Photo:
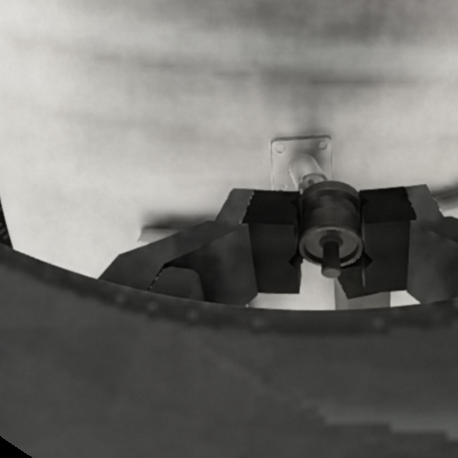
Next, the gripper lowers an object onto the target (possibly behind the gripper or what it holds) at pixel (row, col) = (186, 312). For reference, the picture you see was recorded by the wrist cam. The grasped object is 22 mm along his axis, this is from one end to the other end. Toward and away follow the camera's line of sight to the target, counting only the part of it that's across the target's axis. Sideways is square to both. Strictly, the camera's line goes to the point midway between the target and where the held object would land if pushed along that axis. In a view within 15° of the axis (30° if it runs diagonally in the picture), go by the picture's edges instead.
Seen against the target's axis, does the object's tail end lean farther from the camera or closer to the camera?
farther
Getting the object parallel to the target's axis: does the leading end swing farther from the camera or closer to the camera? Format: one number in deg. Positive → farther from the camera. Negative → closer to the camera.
8
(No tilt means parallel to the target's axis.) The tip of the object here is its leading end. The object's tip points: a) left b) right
b
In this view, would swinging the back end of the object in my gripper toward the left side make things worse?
Yes
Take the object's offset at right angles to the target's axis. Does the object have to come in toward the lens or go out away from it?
in
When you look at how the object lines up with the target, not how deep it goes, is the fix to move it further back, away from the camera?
No
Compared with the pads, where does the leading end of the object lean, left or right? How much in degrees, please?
0 degrees
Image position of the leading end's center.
(330, 203)
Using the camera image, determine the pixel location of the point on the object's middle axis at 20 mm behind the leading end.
(331, 265)
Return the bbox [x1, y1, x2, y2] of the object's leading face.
[298, 179, 362, 225]
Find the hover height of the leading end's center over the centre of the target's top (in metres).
0.0111 m
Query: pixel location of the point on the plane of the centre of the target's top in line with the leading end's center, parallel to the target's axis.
(320, 186)
